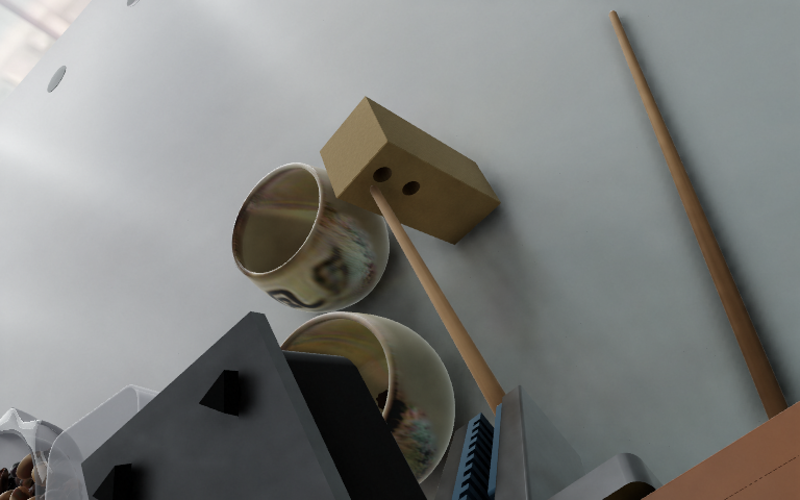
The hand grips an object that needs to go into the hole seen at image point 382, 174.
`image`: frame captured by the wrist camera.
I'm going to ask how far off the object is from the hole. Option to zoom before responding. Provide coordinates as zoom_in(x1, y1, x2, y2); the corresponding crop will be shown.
zoom_in(310, 130, 420, 240)
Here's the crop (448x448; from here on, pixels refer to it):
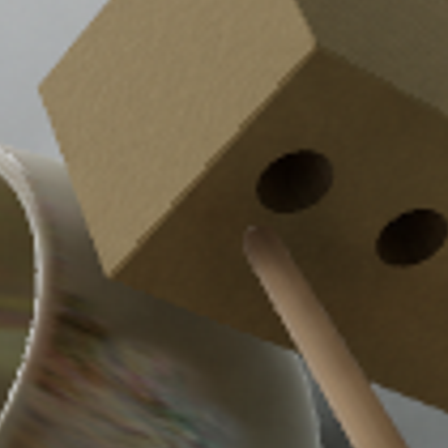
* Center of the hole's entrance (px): (295, 182)
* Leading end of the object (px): (255, 233)
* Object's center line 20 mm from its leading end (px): (324, 351)
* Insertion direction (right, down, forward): [-0.32, -0.74, 0.59]
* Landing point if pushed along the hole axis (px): (249, 219)
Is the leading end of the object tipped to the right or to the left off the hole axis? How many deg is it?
4.7° left
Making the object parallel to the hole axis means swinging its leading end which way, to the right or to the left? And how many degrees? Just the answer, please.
4.7° right
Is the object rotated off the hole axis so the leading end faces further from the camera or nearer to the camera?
Further
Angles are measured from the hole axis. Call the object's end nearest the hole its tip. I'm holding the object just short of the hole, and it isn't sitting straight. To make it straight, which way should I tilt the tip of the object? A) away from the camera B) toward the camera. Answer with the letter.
B
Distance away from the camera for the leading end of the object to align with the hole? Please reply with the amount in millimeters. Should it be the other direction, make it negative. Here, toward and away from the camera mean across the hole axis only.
-2.2
